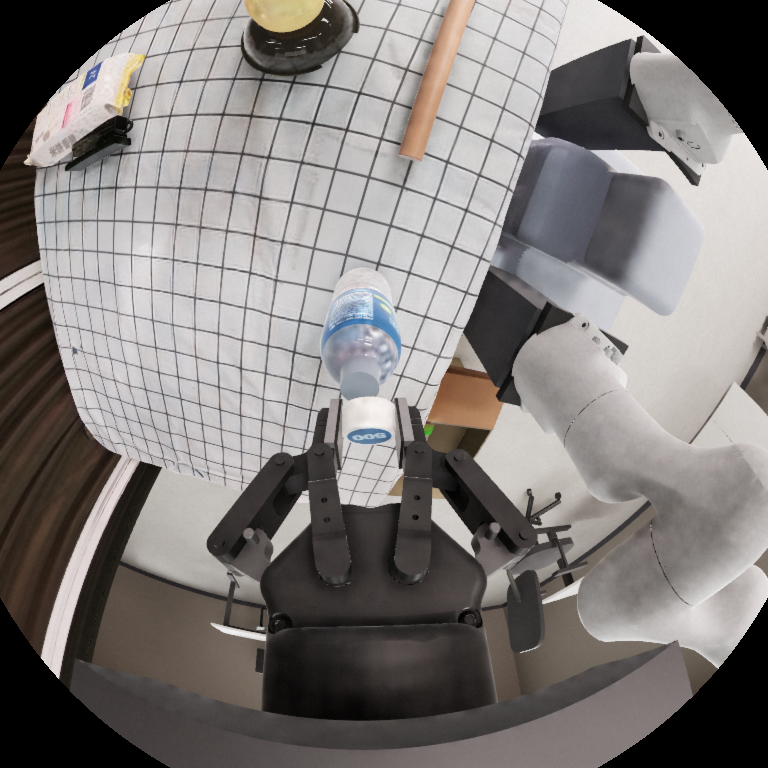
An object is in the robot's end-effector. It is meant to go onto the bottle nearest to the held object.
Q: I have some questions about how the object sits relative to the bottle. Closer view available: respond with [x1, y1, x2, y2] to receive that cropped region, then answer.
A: [310, 350, 420, 460]
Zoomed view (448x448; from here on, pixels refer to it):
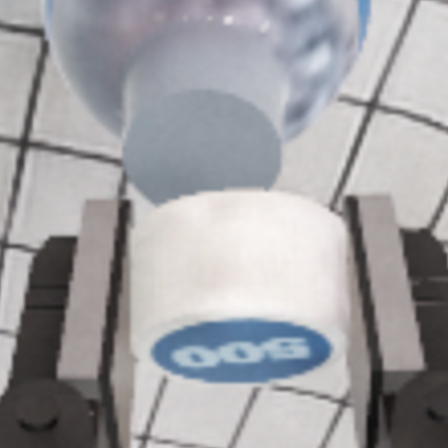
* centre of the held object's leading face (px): (238, 241)
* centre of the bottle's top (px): (202, 156)
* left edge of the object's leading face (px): (129, 242)
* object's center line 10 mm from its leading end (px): (240, 305)
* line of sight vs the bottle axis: 36 degrees
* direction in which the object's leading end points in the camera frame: [-0.05, -0.86, 0.51]
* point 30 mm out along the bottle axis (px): (200, 287)
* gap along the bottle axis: 20.6 mm
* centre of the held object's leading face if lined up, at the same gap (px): (201, 242)
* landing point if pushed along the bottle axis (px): (237, 155)

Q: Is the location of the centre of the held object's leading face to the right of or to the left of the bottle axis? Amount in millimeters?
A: right, 5.3 mm

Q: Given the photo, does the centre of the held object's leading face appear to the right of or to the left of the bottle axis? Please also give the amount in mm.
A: right, 5.3 mm

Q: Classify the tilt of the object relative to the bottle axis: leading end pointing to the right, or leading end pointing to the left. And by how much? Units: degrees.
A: left, 1 degree

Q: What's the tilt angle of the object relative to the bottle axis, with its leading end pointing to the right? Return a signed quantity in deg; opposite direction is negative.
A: -1

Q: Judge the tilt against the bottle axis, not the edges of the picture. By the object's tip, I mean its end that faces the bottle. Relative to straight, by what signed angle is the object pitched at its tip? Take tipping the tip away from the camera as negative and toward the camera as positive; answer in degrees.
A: +24°

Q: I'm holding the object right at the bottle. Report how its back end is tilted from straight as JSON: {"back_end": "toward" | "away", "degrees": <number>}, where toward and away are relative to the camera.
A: {"back_end": "away", "degrees": 24}
